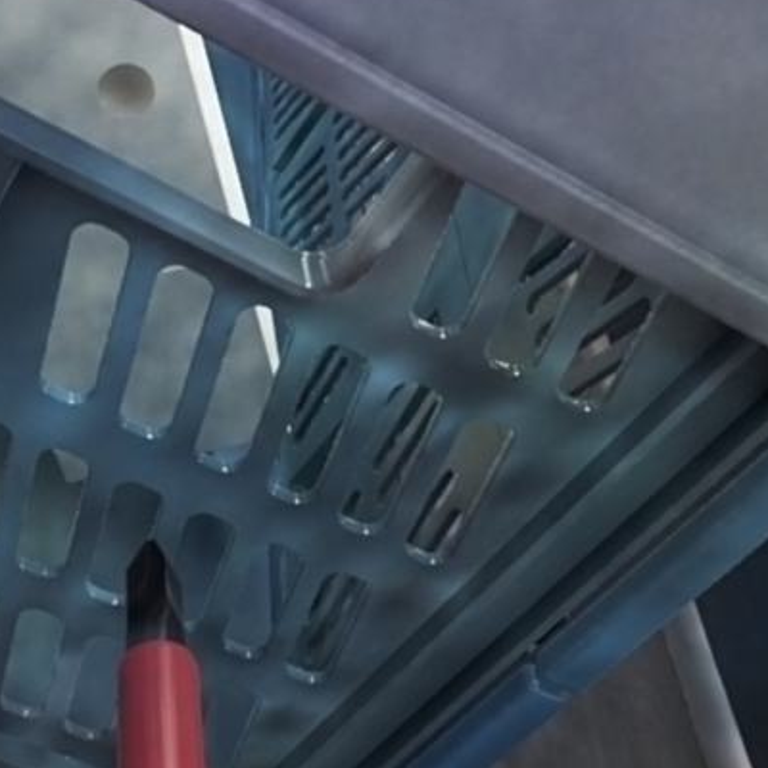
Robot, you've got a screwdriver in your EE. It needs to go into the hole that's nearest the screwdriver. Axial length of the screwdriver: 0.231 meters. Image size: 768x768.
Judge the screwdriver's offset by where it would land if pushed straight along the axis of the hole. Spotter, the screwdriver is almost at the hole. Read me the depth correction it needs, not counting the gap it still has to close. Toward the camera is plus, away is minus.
+2.2 mm
